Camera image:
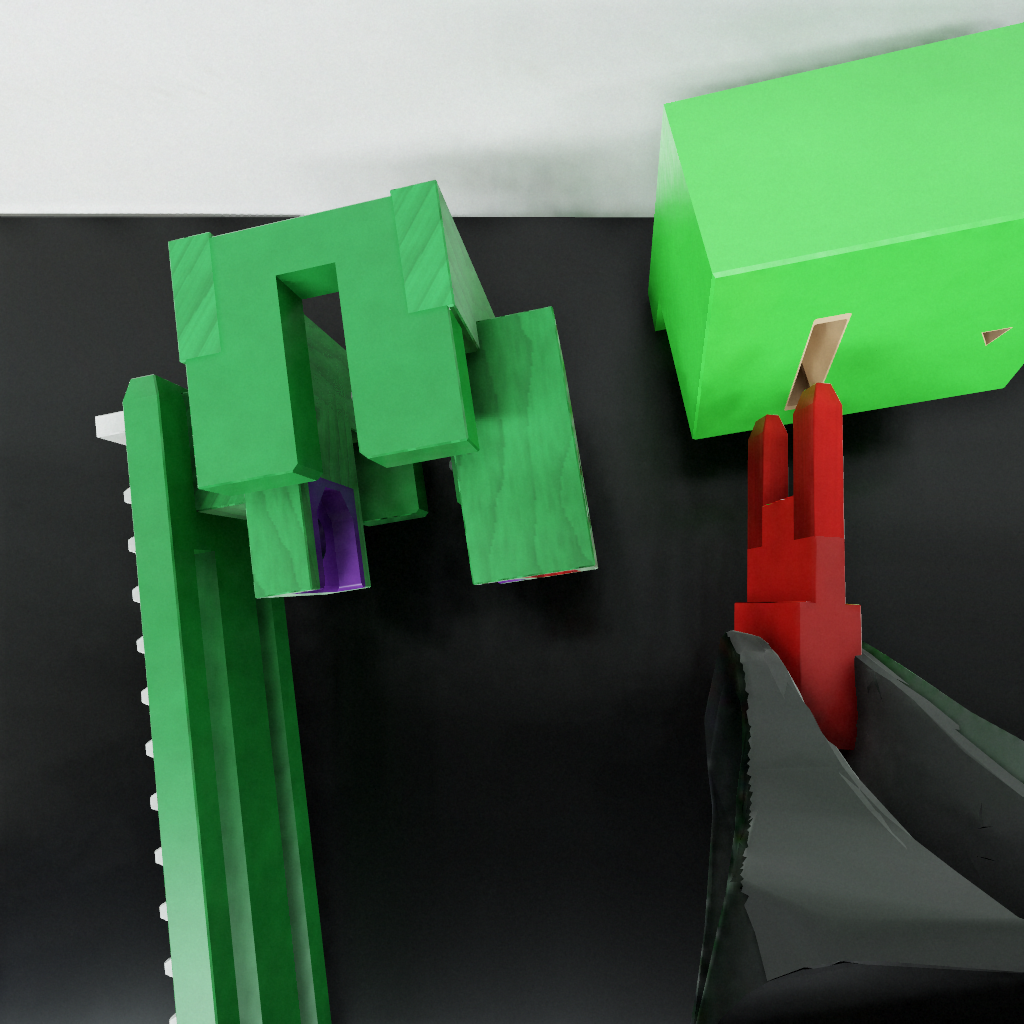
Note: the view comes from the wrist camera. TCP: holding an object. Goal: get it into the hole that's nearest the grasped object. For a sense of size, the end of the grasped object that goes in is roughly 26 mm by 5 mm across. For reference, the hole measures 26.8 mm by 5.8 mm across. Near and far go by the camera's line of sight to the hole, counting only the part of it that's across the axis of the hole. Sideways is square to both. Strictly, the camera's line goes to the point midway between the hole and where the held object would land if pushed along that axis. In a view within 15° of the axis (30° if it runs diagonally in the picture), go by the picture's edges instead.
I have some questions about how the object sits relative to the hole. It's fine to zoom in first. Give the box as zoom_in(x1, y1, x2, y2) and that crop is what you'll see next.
zoom_in(404, 90, 1024, 710)
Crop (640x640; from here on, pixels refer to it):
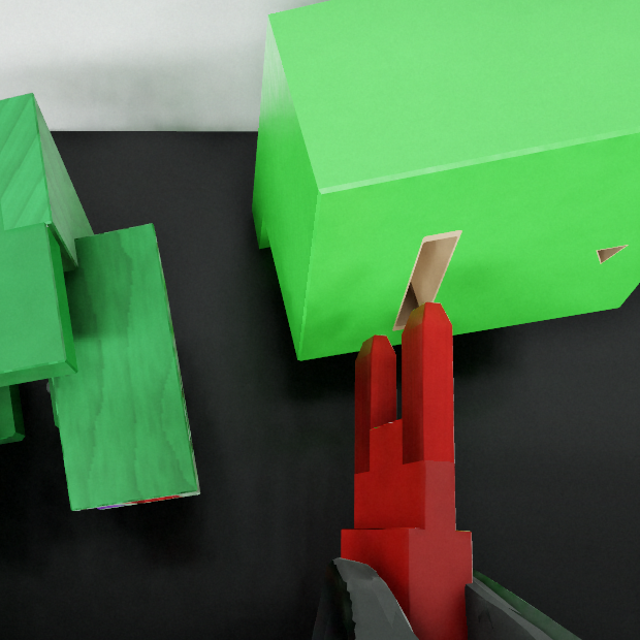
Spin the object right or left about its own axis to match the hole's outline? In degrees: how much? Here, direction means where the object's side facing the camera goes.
14 degrees left
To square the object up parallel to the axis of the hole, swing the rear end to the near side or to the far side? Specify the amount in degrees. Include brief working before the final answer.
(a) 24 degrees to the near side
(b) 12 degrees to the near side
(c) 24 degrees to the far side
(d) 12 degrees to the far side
If it were straight, the object would be seen about 61° from end-on
It's seen about 73° from end-on
Its rear end leans 73 - 61 = 12° to the far side, so its leading end points to the near side
Final answer: b
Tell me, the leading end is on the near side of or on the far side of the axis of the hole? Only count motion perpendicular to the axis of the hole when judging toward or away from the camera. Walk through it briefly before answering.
Leading end at [398, 323], hole at [423, 285]
Gap along the axis ≈ 11.2 mm
Pushed straight in, it lands at [382, 272]
Its miss has a component of 26.7 px to the near side
Scale that way ≈ 2.88 px/mm
Offset = 26.7 / 2.88 = 9.3 mm
Final answer: Near side
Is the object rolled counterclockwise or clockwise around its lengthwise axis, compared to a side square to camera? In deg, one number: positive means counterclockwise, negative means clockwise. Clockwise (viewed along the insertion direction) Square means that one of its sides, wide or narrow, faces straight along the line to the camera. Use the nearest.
-26
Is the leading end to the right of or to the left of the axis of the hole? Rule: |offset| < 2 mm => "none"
Left
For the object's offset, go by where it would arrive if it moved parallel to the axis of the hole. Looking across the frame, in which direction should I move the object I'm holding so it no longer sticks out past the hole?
To the right.
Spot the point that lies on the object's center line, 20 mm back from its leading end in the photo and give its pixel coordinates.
[399, 435]
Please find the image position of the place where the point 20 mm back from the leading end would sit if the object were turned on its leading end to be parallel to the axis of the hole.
[431, 425]
